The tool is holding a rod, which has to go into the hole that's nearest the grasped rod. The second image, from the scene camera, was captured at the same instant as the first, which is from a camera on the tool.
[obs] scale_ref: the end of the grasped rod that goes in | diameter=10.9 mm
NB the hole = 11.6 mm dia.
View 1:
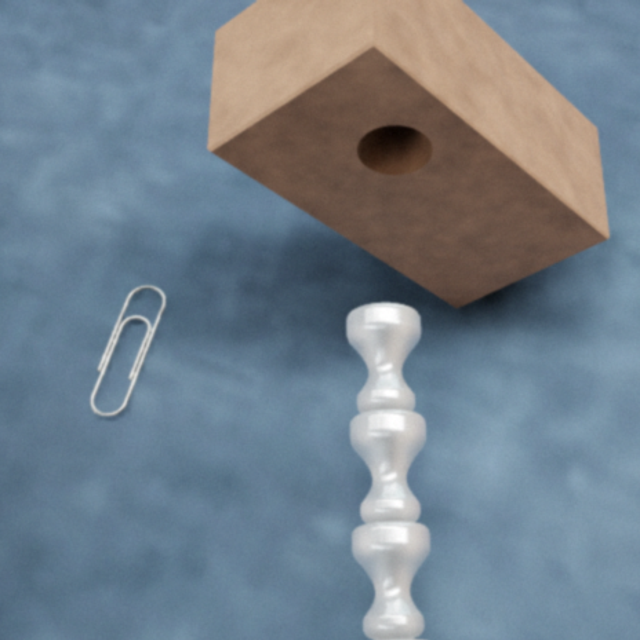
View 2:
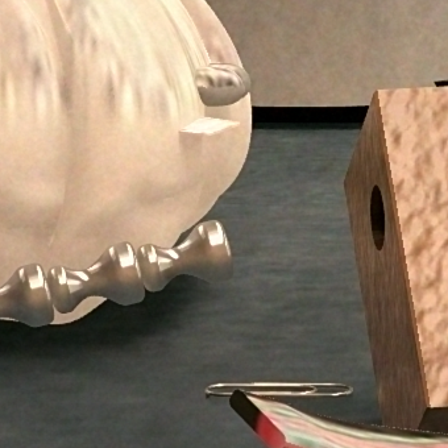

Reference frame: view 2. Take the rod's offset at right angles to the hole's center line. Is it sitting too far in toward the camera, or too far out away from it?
Too far out away from it
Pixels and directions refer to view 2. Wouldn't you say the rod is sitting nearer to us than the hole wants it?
No
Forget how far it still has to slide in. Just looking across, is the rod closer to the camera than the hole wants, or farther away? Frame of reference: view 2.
farther away
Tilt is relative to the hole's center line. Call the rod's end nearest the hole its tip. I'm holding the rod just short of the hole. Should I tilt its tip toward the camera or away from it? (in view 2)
Away from the camera.
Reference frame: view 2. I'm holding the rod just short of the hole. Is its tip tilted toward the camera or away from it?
Toward the camera.
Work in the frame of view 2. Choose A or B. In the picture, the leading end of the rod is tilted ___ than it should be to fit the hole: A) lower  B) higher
B
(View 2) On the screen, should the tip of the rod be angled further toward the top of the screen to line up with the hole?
No
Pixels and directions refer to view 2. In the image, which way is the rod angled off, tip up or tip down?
Tip up
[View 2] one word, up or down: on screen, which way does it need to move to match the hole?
up
